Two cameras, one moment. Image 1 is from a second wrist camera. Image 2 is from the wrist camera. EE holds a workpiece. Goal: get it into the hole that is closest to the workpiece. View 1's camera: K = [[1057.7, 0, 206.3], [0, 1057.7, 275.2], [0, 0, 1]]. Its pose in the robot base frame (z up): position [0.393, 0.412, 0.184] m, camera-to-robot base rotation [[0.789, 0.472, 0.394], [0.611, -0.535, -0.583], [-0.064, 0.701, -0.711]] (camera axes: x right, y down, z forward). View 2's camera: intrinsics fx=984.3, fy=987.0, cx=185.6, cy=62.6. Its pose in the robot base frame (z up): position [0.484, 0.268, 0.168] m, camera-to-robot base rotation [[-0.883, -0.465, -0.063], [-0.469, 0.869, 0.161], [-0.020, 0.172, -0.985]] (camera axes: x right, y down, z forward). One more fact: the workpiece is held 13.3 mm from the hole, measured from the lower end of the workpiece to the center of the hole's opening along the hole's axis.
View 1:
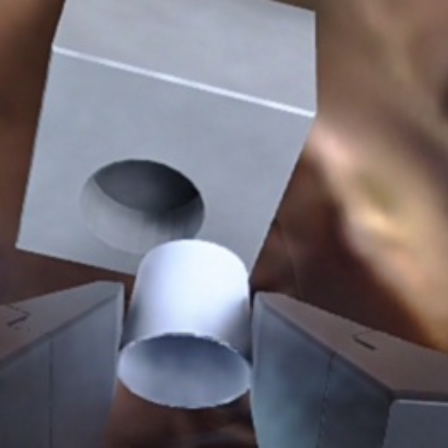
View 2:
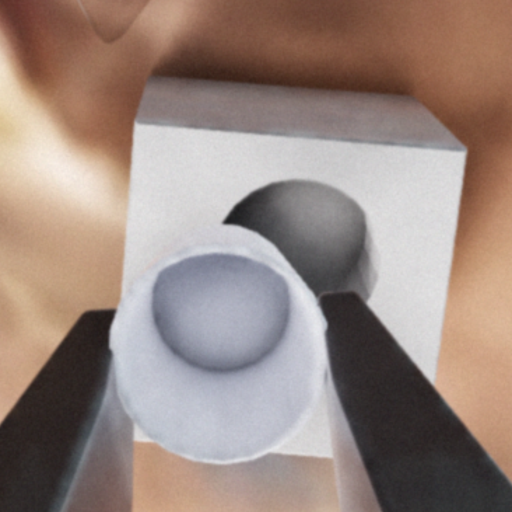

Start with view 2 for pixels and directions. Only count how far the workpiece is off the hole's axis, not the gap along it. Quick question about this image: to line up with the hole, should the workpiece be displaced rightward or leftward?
It should be displaced rightward.

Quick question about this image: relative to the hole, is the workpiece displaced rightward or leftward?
It's displaced leftward.

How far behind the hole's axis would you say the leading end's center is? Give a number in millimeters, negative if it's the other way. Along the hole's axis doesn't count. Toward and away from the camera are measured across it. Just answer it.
-1.7

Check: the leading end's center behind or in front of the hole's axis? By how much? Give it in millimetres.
1.7 mm in front

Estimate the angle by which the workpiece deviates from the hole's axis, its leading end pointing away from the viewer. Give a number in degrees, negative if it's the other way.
8

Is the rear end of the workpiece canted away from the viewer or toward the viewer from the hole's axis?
toward

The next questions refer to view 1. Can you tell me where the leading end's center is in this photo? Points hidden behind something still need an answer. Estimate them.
[193, 273]

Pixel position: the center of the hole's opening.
[142, 208]

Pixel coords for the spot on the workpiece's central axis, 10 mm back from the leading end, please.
[188, 322]

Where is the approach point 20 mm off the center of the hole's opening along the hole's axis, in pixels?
[128, 290]

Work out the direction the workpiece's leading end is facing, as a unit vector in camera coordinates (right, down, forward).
[0.06, -0.79, 0.61]

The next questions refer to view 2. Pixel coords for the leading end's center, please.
[220, 299]

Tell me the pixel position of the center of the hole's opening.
[296, 260]

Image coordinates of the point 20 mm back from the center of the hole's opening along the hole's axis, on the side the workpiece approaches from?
[313, 327]

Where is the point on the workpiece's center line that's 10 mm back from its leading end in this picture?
[219, 325]

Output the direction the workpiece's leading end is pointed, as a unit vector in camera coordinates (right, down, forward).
[0.04, -0.04, 1.00]

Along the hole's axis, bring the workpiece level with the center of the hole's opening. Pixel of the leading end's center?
[219, 257]

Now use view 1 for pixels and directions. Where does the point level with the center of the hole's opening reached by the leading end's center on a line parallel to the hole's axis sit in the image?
[198, 219]
